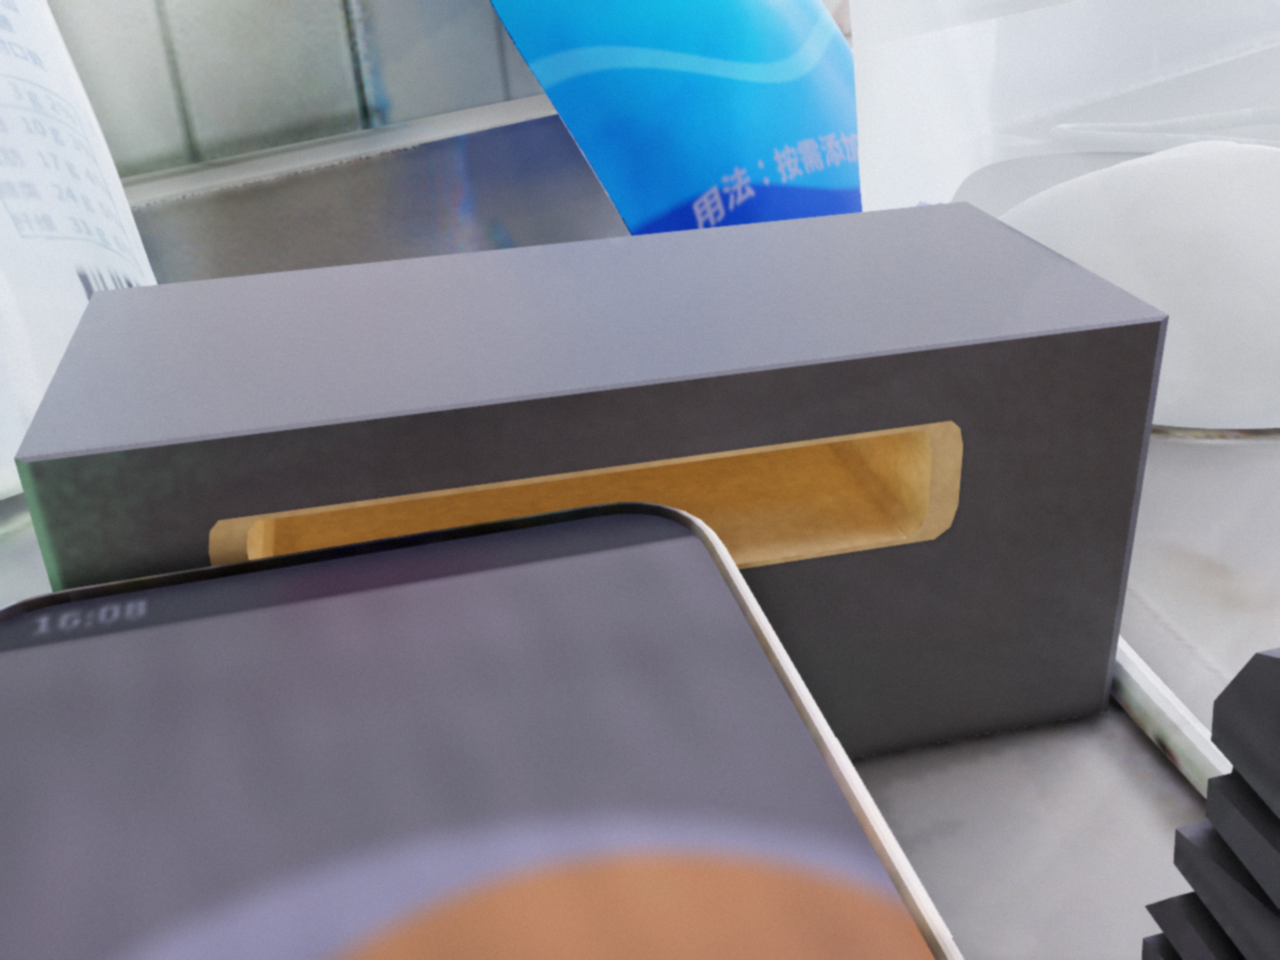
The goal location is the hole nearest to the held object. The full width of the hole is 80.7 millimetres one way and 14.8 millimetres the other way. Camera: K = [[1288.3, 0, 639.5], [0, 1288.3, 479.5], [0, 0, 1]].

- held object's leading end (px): (349, 577)
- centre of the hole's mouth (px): (608, 529)
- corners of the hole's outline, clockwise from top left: (241, 523), (934, 428), (926, 535), (264, 636)
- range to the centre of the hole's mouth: 15.1 cm
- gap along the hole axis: 8.3 mm
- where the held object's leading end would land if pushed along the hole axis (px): (347, 540)
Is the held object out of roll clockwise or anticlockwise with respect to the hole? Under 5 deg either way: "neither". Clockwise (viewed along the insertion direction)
neither
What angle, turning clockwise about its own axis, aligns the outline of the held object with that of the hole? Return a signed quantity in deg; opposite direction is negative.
0
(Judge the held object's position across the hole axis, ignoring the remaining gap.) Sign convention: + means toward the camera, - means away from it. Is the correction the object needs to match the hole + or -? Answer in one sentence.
The correction is -.
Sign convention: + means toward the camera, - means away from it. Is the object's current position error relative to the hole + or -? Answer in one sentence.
The error is +.
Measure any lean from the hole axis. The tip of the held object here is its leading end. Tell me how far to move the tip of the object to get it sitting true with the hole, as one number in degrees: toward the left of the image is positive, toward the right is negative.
-2°
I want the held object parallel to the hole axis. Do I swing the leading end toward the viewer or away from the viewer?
away
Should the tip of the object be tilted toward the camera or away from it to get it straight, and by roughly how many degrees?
Away from the camera, 5°
